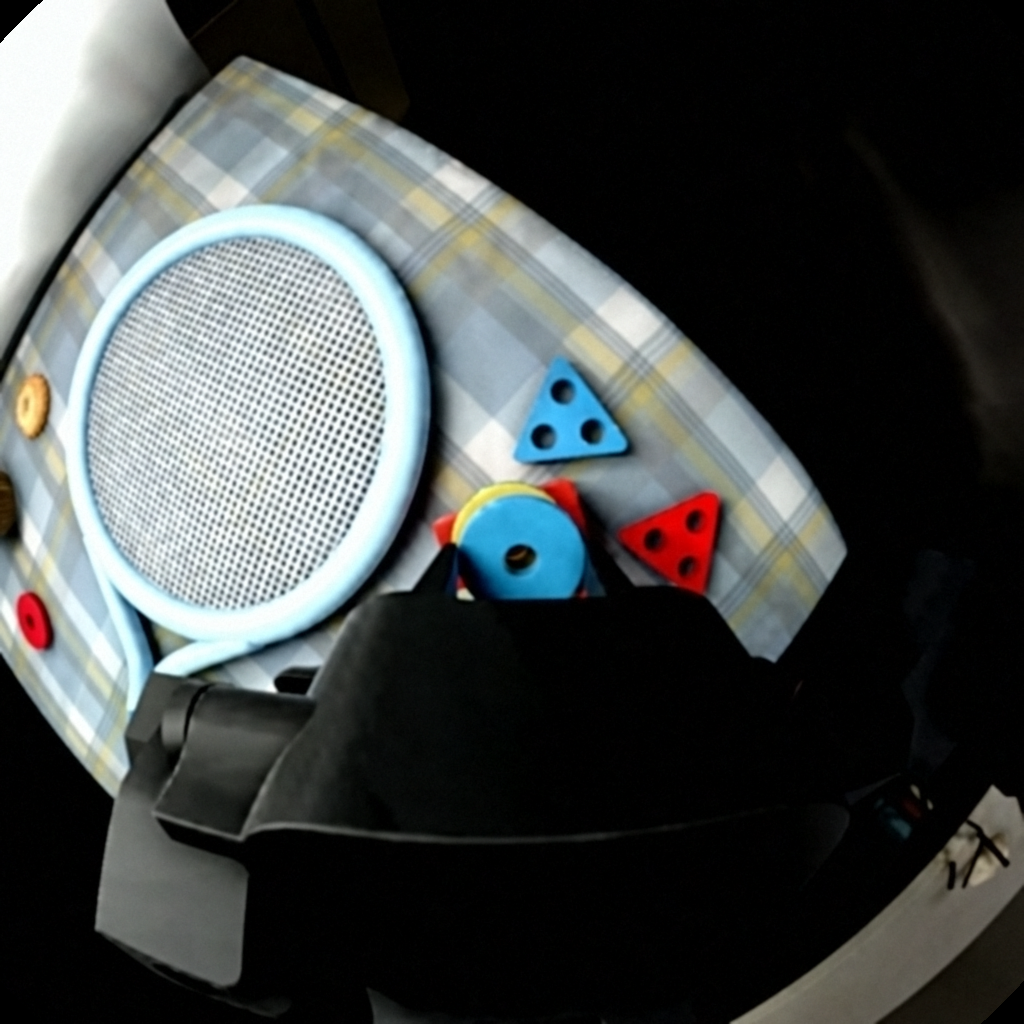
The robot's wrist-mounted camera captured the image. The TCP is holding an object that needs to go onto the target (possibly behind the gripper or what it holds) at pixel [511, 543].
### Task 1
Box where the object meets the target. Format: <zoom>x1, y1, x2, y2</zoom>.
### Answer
<zoom>410, 460, 630, 680</zoom>
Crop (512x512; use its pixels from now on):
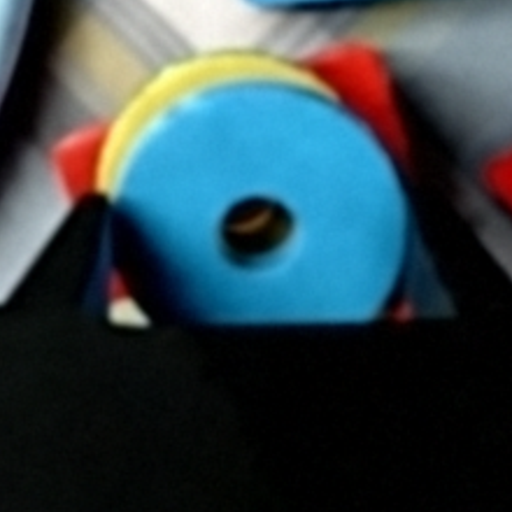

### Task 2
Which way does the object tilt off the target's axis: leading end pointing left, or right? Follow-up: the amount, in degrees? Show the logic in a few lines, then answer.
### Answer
Leading end at x=257, y=217
10 mm back along its center line: x=259, y=241
If it were straight, that would be at x=259, y=230
The difference has a component of 0.4 px right
At about 6.93 px/mm, that's 0.4 / 6.93 = 0.1 mm
Its back end leans asin(0.1 / 10) = 1° that way, so its leading end points left
Answer: 1 degree left

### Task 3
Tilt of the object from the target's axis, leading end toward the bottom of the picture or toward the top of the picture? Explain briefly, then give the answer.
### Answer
Leading end at x=257, y=217
10 mm back along its center line: x=259, y=241
If it were straight, that would be at x=259, y=230
The difference has a component of 10.8 px toward the bottom of the picture
At about 6.78 px/mm, that's 10.8 / 6.78 = 1.6 mm
Its back end leans asin(1.6 / 10) = 9° that way, so its leading end points toward the top of the picture
Answer: up

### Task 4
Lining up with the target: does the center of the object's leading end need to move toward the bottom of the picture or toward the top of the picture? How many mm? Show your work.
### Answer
Leading end at x=257, y=217, target at x=237, y=195
Gap along the axis ≈ 5.5 mm
Pushed straight on, it lands at x=256, y=211
Its miss has a component of 15.8 px toward the bottom of the picture
Scale that way ≈ 6.24 px/mm
Offset = 15.8 / 6.24 = 2.5 mm
Answer: 2.5 mm up

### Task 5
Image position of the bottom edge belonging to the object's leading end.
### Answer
x=256, y=346

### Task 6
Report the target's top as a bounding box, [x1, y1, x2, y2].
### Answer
[100, 57, 376, 329]

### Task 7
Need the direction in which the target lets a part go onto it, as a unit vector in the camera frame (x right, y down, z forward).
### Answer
[-0.01, -0.10, 0.99]

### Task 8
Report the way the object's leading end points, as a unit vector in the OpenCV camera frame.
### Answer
[-0.01, -0.26, 0.97]
